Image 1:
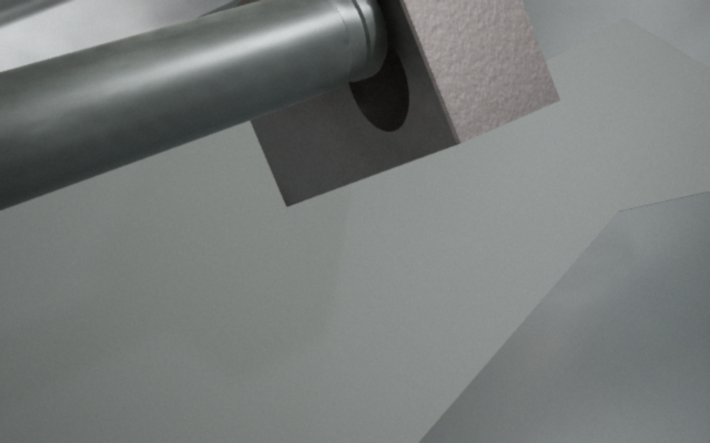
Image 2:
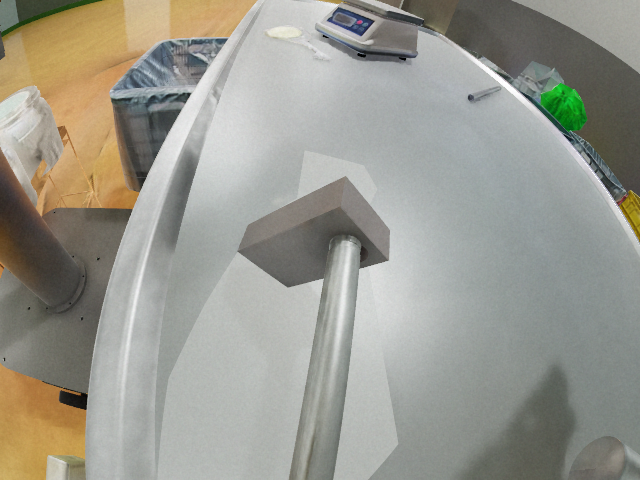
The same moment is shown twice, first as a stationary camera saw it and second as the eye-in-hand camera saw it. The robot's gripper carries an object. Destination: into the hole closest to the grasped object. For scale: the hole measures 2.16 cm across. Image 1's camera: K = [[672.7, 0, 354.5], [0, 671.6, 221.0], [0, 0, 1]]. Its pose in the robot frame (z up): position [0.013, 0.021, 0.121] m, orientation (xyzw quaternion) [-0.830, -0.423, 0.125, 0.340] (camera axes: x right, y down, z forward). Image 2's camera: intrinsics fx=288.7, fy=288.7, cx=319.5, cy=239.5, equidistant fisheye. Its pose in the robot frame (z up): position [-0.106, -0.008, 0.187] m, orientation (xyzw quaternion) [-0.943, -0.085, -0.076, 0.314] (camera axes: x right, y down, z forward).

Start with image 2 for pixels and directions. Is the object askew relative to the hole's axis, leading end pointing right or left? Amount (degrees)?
1 degree left
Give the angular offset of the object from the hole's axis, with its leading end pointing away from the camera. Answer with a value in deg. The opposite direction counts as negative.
0
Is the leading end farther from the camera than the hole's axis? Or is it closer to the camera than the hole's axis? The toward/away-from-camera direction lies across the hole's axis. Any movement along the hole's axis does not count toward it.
Closer
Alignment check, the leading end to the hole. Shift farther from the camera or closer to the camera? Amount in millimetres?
9.7 mm farther
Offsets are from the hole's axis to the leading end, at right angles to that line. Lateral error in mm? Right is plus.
-4.5 mm
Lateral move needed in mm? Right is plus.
4.5 mm
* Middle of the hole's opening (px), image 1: (375, 80)
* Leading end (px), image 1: (359, 27)
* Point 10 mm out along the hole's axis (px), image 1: (334, 94)
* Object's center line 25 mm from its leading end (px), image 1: (247, 63)
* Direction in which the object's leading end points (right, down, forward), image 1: [0.81, -0.38, 0.44]
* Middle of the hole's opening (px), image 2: (351, 253)
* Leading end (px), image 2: (345, 243)
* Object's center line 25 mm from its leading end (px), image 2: (341, 278)
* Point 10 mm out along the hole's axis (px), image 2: (349, 266)
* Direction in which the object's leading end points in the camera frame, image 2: [0.15, -0.78, 0.61]
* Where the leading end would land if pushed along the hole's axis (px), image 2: (345, 243)
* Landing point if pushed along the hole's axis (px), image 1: (361, 26)
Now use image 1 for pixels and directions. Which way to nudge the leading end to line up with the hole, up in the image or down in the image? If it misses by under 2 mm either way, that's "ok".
Down
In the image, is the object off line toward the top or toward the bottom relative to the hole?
Toward the top
